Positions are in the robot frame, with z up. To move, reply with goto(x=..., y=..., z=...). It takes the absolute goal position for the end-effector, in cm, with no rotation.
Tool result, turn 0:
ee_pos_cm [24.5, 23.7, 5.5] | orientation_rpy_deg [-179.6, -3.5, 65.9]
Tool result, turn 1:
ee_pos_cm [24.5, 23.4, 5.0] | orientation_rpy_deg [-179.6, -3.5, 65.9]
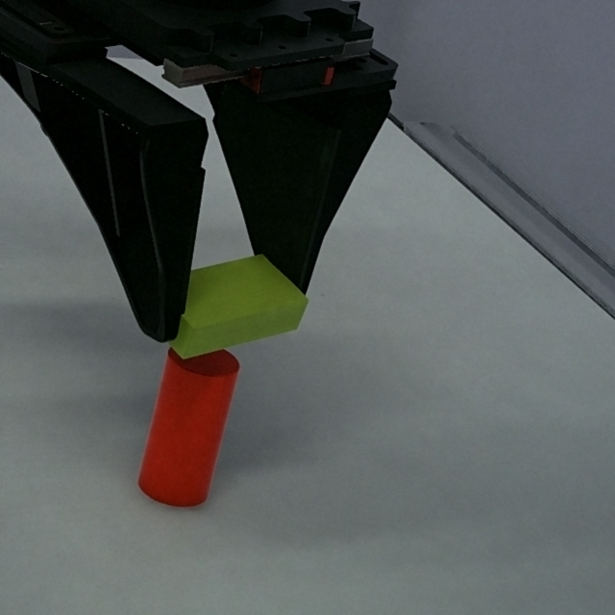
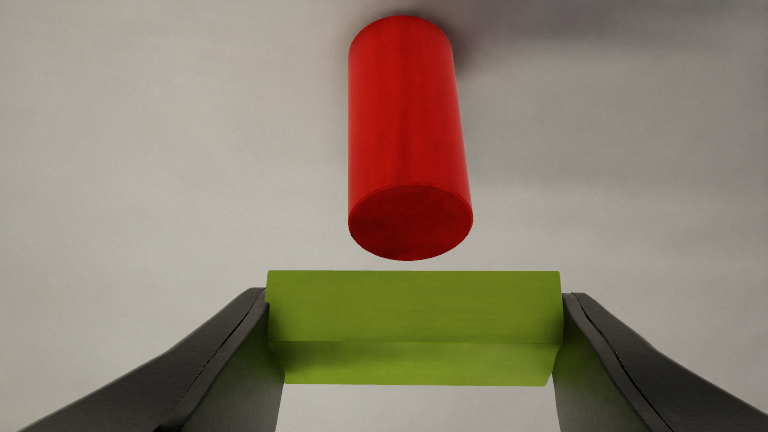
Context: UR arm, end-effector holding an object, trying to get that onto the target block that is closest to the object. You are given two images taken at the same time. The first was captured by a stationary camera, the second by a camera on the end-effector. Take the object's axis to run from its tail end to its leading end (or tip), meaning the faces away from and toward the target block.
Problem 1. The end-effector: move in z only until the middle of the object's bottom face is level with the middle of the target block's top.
goto(x=24.5, y=23.4, z=3.5)
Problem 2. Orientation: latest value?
[-179.6, -3.5, 65.9]
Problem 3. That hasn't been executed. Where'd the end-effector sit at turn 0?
[24.5, 23.7, 5.5]
